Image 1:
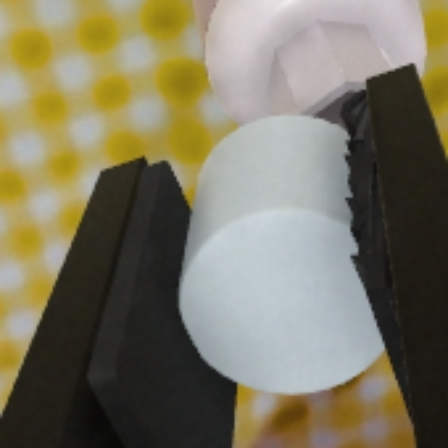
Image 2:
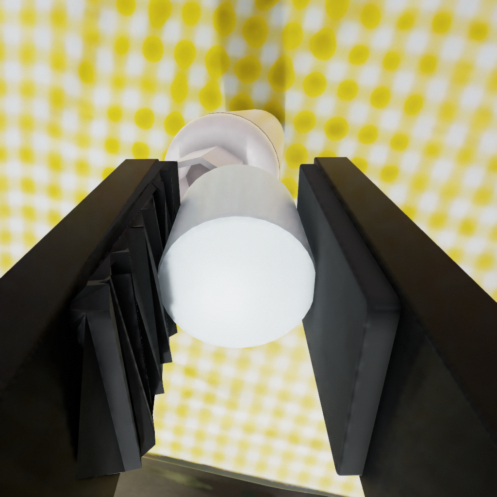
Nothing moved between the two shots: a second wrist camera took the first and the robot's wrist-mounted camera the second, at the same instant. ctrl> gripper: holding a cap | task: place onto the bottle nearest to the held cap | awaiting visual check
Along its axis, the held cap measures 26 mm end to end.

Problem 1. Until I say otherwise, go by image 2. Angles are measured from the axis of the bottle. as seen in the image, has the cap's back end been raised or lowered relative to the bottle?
it's been lowered.
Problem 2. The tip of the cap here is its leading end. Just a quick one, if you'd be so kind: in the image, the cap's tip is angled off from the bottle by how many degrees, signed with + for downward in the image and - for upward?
-7°
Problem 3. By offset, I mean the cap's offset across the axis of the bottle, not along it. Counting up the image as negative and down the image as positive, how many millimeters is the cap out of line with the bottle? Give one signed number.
+2.0 mm
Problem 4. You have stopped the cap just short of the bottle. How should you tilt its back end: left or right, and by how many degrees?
Left, 8°
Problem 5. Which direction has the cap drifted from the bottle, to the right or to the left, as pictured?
It has drifted to the right.
